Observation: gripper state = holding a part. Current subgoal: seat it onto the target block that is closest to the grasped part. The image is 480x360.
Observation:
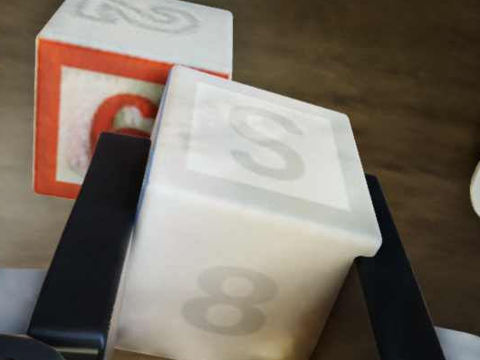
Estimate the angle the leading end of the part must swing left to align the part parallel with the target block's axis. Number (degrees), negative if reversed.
0
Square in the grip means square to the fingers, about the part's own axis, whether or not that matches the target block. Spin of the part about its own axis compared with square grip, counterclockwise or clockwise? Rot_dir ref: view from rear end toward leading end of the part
Clockwise
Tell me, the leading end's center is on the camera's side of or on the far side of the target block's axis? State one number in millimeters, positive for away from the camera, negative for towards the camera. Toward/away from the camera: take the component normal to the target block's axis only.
+1.0
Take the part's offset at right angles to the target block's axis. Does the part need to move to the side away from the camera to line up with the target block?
No
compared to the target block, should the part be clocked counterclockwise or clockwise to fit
counterclockwise
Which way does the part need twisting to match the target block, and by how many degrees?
Counterclockwise, 6°
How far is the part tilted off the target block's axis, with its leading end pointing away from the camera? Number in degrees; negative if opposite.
-1
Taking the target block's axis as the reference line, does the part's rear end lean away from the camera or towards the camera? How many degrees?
Away, 1°
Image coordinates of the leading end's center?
(234, 162)
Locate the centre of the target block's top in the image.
(125, 138)
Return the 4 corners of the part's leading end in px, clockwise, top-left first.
(172, 59), (350, 113), (284, 244), (130, 206)
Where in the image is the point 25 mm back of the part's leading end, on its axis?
(234, 269)
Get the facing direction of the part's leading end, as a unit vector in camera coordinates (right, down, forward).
[-0.02, -0.57, 0.82]
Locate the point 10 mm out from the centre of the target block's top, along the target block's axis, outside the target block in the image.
(116, 172)
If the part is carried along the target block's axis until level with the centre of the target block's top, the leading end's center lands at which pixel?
(234, 157)
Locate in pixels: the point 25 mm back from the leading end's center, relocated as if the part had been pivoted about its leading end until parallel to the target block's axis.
(236, 266)
